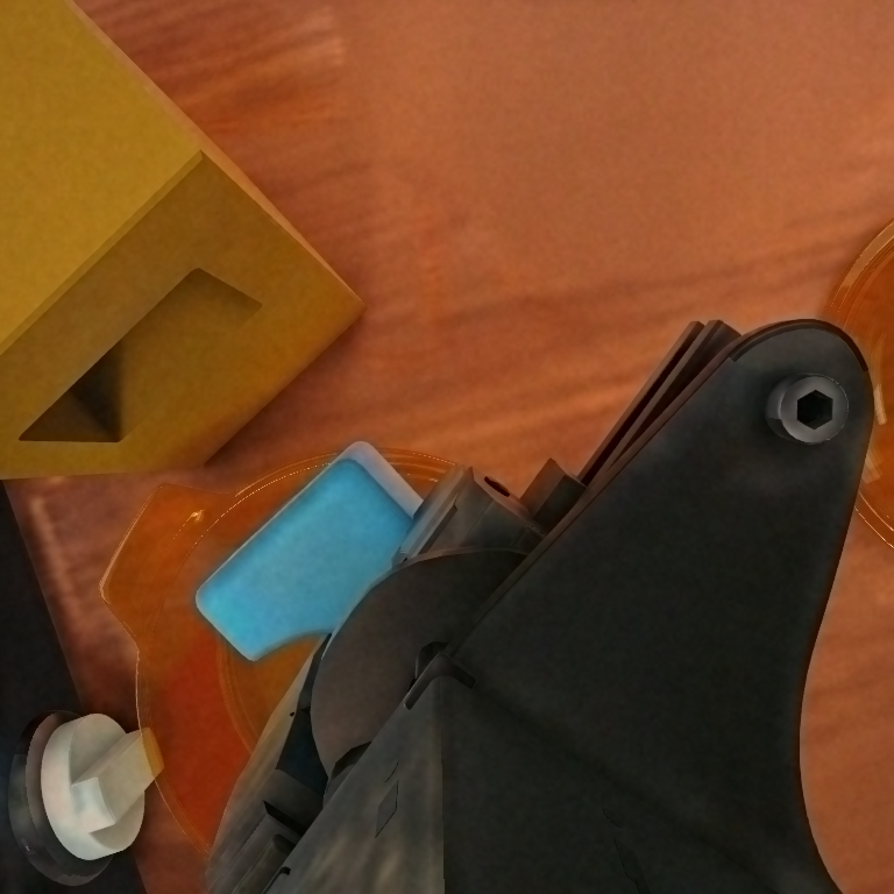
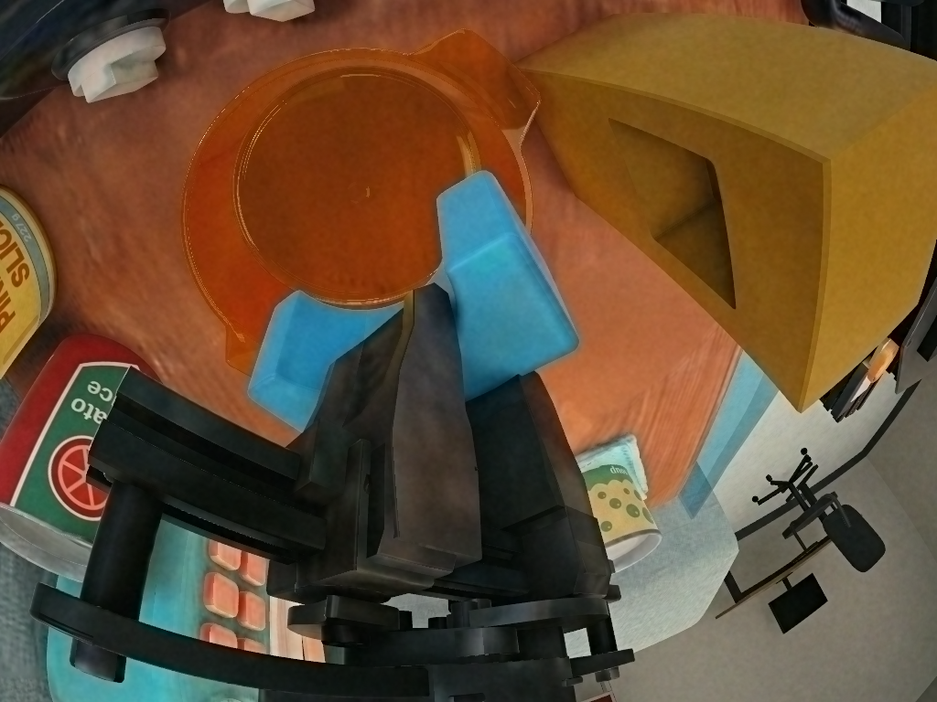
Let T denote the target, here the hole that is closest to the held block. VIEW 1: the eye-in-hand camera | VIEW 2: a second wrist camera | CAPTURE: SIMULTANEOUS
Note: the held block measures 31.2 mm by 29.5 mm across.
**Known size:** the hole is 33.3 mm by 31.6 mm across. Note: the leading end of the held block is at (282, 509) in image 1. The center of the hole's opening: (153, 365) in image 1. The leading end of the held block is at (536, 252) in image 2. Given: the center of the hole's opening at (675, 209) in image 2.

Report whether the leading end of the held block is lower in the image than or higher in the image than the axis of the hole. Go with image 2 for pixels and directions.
higher

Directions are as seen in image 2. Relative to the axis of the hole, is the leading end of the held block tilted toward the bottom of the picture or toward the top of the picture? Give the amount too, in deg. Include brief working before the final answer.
Leading end at (536, 252)
50 mm back along its center line: (344, 358)
If it were straight, that would be at (343, 380)
The difference has a component of 18.9 px toward the top of the picture
At about 4.34 px/mm, that's 18.9 / 4.34 = 4.4 mm
Its rear end leans asin(4.4 / 50) = 5° that way, so its leading end points toward the bottom of the picture
So: down, 5°

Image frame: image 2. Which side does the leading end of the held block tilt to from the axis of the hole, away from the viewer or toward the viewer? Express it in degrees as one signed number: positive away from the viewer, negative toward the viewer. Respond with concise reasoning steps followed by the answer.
If it were straight, the held block would be seen about 86° from end-on
It's seen about 93° from end-on
Its rear end leans 93 - 86 = 7° away from the viewer, so its leading end points toward the viewer
So: -7

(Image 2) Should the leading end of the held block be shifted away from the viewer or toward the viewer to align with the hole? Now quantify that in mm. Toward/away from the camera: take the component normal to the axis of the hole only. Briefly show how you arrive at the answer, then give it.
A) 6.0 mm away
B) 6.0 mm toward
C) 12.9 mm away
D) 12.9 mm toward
Image 2: leading end at (536, 252), hole at (675, 209)
Image 1: leading end at (282, 509), hole at (153, 365)
Let g be the gap along the axis, d the offset away from image 2's camera, and s the offset downward in image 2
s ≈ -7.2 mm
In image 2 it looks 27.6 mm out along the axis: 0.92 g + 0.39 d + 0.02 s = 27.6
In image 1 it looks 0.0 mm across the axis (right is positive): 0.77 d + 0.64 s = 0.0
Solving: g = 27.6 mm, d = 6.0 mm
So: B
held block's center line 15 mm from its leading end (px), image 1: (348, 578)
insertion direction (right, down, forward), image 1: [-0.68, -0.73, 0.06]
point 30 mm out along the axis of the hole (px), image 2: (547, 289)
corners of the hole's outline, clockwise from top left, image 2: (606, 116), (713, 161), (736, 311), (652, 237)
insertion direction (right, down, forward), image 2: [0.83, -0.52, -0.20]
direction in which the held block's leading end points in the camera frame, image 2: [0.85, -0.43, -0.30]
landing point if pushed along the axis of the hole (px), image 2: (646, 184)
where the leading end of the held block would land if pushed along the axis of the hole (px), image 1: (166, 380)

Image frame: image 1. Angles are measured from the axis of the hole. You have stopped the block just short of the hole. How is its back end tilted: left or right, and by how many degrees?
Right, 2°

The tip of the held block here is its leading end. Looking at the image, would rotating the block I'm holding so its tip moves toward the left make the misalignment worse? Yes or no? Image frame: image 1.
Yes
